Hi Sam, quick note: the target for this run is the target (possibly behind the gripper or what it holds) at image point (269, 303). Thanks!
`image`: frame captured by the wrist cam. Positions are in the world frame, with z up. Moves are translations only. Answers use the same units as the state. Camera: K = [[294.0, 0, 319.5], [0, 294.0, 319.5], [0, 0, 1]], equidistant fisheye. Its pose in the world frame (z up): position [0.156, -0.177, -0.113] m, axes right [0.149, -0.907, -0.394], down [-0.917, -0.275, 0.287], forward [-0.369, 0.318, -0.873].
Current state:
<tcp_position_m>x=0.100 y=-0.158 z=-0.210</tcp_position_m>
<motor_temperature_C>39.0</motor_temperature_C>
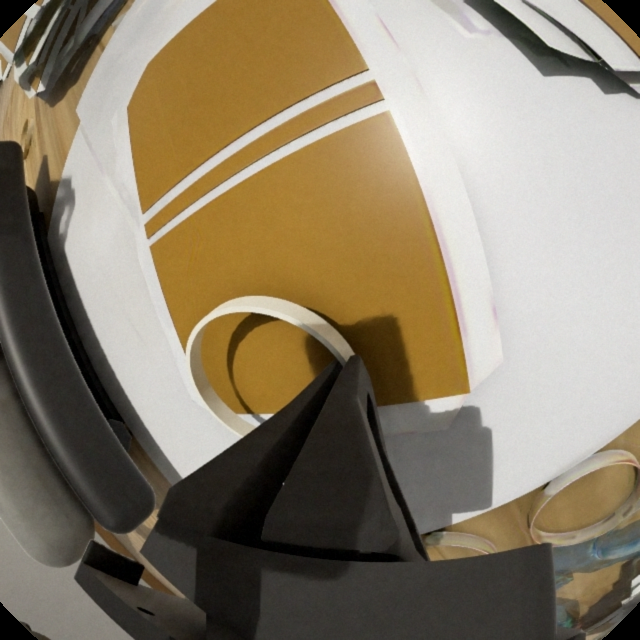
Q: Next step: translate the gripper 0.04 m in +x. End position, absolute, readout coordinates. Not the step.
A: x=0.140 y=-0.158 z=-0.210

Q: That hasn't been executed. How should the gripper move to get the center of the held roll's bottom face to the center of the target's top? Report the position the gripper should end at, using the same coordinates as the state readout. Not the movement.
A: x=0.130 y=-0.145 z=-0.224
